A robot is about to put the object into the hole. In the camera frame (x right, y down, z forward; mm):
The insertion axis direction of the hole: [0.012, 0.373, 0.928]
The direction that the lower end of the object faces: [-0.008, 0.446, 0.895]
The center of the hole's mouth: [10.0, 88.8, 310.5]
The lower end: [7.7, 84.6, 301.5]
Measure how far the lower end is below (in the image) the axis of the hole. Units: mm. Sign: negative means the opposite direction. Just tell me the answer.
0
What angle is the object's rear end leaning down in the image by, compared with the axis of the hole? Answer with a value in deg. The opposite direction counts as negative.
-5
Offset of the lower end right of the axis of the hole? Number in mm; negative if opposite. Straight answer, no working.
-2
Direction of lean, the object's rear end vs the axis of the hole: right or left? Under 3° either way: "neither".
neither
